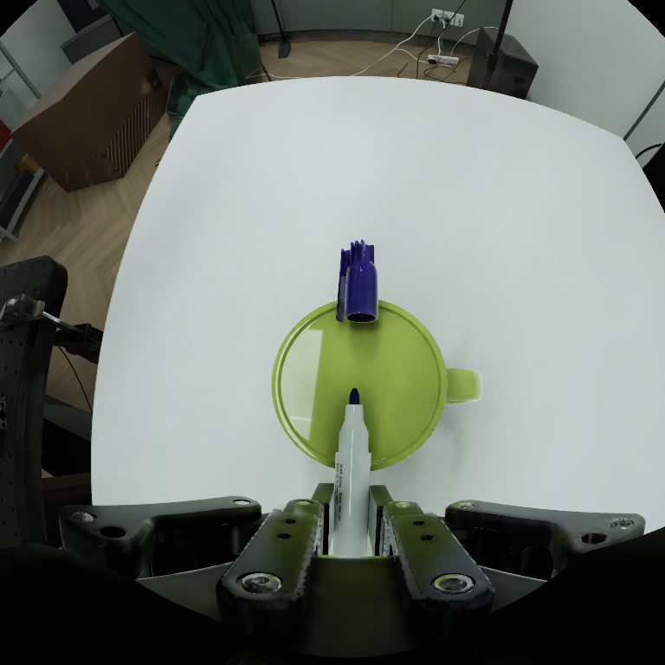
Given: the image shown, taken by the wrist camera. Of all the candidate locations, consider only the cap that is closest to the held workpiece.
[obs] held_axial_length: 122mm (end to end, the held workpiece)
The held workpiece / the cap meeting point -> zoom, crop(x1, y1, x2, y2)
crop(240, 280, 410, 450)
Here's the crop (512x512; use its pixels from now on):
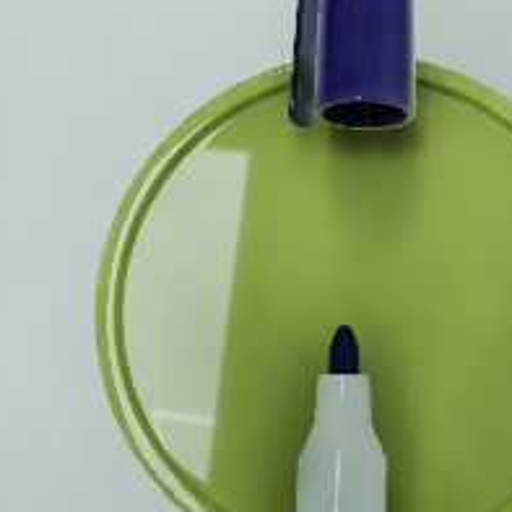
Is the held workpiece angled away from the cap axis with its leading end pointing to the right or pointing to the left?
left
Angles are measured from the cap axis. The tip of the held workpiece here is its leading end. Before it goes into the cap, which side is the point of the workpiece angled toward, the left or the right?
It's angled toward the left.
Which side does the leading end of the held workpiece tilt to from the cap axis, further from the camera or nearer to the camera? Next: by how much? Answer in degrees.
further, 1°
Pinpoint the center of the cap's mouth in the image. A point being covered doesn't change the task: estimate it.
(364,115)
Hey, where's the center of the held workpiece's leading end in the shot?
(344,323)
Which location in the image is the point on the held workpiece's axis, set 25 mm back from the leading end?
(341,496)
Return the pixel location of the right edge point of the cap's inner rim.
(407,116)
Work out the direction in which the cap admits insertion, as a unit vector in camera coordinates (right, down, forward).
[0.05, -0.96, 0.26]
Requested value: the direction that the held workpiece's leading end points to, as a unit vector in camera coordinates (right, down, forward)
[0.03, -0.96, 0.28]
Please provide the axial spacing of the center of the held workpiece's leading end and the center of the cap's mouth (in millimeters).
32 mm
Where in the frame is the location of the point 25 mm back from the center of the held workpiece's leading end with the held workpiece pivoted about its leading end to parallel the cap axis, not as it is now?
(336,496)
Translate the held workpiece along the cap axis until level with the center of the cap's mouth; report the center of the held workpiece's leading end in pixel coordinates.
(352,114)
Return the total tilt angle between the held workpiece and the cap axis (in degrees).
2°
